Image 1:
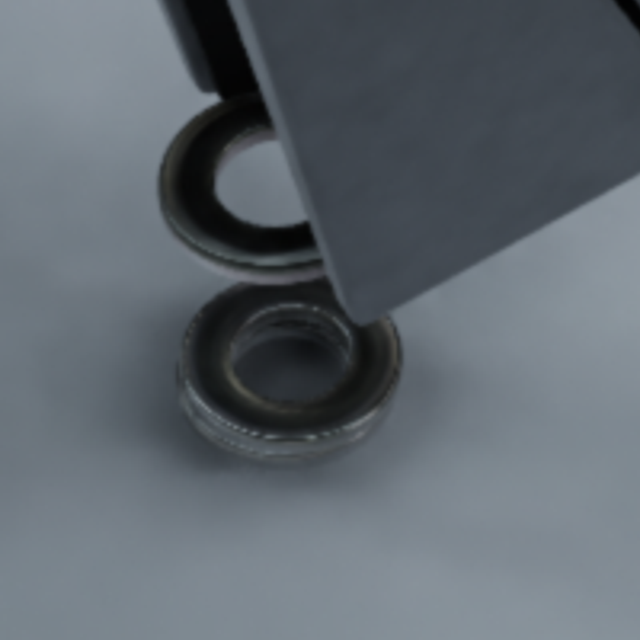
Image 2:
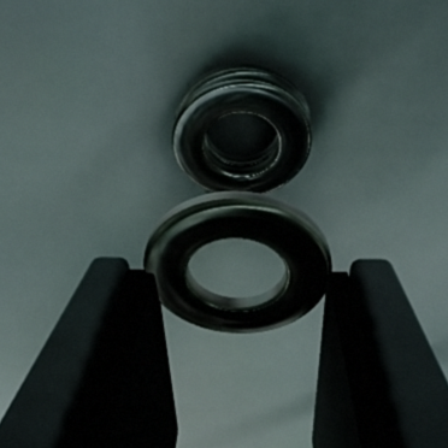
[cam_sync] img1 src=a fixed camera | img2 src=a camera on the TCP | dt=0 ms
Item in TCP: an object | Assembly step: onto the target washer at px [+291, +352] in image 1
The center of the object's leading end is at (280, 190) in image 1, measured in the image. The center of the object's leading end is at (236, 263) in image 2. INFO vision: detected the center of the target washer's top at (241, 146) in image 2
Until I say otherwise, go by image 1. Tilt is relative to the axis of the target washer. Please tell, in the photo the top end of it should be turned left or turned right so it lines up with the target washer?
right
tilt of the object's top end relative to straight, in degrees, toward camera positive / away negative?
+3°
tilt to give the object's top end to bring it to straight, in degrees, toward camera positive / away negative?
-3°
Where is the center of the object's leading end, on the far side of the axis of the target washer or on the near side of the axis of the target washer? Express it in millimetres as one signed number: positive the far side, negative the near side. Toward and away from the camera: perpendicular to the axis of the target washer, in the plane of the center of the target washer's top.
-1
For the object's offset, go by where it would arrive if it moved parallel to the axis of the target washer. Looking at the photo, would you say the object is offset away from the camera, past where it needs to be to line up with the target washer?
No
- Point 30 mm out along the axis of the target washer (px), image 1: (282, 118)
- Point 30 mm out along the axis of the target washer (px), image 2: (242, 328)
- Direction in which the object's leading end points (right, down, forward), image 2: [0.07, -0.65, 0.75]
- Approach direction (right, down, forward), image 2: [0.05, -0.71, 0.71]
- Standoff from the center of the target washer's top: 22 mm
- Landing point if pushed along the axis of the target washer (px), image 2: (237, 142)
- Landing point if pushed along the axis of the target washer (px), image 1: (287, 359)
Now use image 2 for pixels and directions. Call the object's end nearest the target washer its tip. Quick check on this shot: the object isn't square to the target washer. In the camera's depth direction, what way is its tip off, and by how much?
Away from the camera, 4°
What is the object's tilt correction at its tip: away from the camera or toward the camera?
The tip needs 4° toward the camera.
